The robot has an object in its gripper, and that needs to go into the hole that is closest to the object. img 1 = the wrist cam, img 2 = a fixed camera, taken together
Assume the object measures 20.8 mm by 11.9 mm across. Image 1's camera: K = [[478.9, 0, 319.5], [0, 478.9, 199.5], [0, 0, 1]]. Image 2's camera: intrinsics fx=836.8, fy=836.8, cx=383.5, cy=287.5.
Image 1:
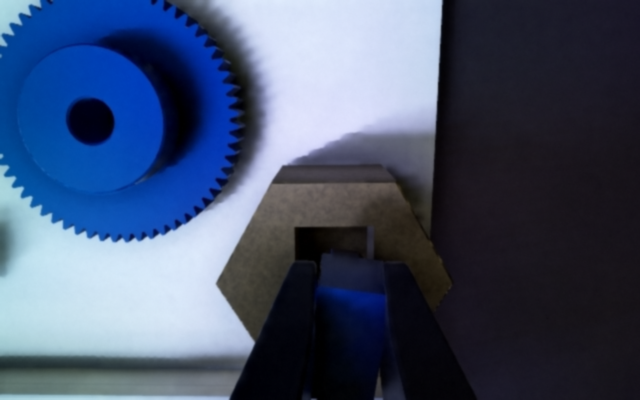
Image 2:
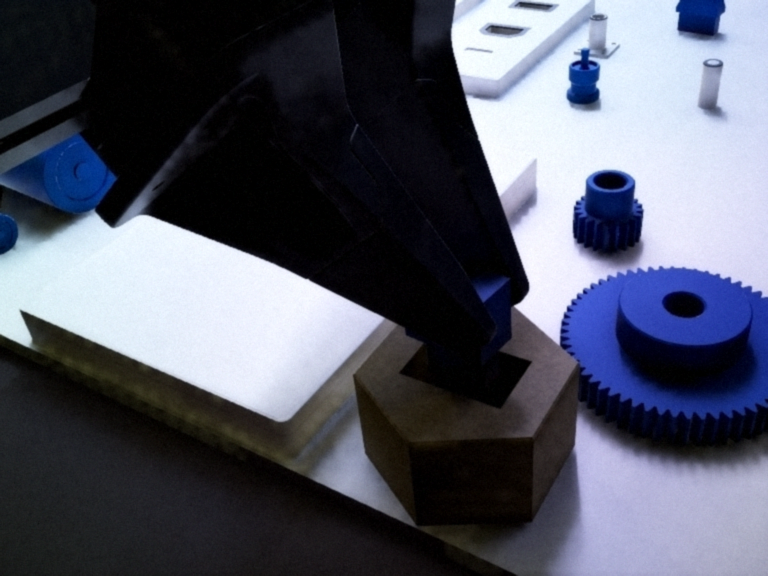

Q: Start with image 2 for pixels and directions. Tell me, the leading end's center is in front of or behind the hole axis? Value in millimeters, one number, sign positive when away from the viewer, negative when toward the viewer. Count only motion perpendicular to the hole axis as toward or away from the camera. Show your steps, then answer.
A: Image 2: leading end at (460, 370), hole at (465, 367)
Image 1: leading end at (344, 285), hole at (334, 283)
Let g be the gap along the axis, d the offset away from image 2's camera, and s the offset to the right in image 2
s ≈ -1.1 mm
In image 2 it looks -0.8 mm out along the axis: 0.74 g + 0.68 d = -0.8
In image 1 it looks 2.2 mm across the axis (right is positive): -0.9 d - 0.45 s = 2.2
Solving: g = 0.7 mm, d = -1.9 mm
Answer: -1.9
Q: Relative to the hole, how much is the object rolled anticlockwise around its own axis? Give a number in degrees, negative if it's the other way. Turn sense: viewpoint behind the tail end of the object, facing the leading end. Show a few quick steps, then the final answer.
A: Across its leading end, its midline runs from (432, 358) to (490, 383)
Matched to the hole, that would run from (429, 361) to (492, 380)
So it's rolled about 8° clockwise
Answer: -8
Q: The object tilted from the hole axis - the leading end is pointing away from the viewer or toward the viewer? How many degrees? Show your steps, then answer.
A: If it were straight, the object would be seen about 47° from end-on
It's seen about 50° from end-on
Its tail end leans 50 - 47 = 3° away from the viewer, so its leading end points toward the viewer
Answer: toward, 3°
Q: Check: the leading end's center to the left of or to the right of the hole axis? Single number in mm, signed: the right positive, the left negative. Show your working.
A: Leading end at (460, 370), hole at (465, 367)
Gap along the axis ≈ 0.7 mm
Pushed straight in, it lands at (460, 373)
Its miss has a component of 4.9 px to the left
Scale that way ≈ 4.33 px/mm
Offset = 4.9 / 4.33 = 1.1 mm
Answer: -1.1
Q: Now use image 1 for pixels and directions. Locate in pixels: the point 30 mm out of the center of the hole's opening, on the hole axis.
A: (338, 353)
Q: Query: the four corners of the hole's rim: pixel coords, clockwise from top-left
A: (294, 226), (374, 226), (372, 338), (296, 338)
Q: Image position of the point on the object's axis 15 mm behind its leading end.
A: (345, 317)
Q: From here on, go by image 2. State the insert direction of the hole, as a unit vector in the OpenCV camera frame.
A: [0.09, 0.80, 0.60]
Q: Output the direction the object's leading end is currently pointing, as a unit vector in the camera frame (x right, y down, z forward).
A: [0.11, 0.82, 0.56]
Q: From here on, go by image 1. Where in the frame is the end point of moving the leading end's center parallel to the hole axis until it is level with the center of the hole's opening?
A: (344, 284)
